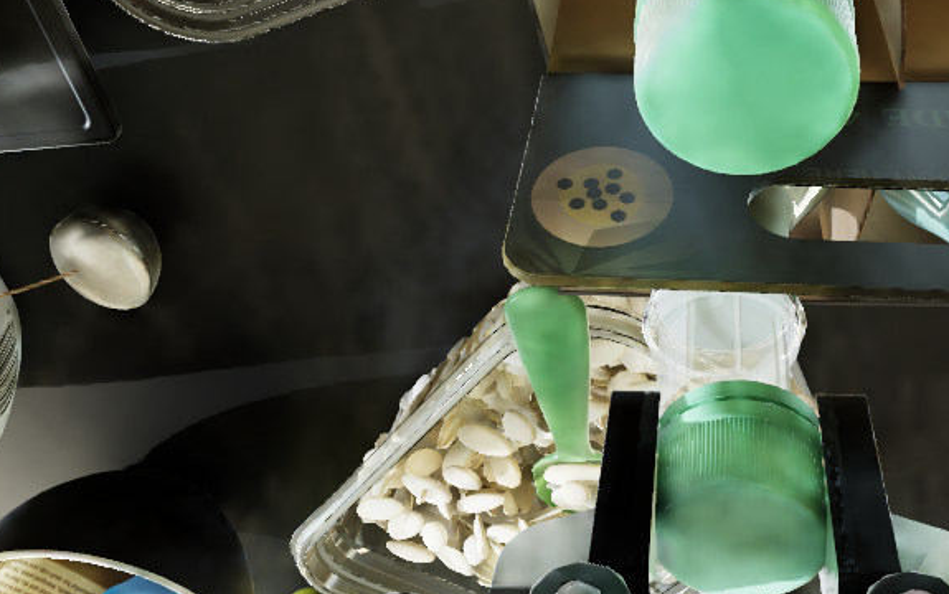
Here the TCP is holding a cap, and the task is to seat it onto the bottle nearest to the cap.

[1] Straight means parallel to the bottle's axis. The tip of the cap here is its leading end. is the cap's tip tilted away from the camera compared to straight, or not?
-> yes

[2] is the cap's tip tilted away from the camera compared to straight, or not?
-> yes

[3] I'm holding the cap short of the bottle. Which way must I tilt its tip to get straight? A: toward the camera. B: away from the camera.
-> A

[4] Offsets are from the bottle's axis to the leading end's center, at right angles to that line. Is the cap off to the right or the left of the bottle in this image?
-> The right

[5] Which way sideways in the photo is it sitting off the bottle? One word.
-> right

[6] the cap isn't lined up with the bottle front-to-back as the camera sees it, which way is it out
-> back, away from the camera
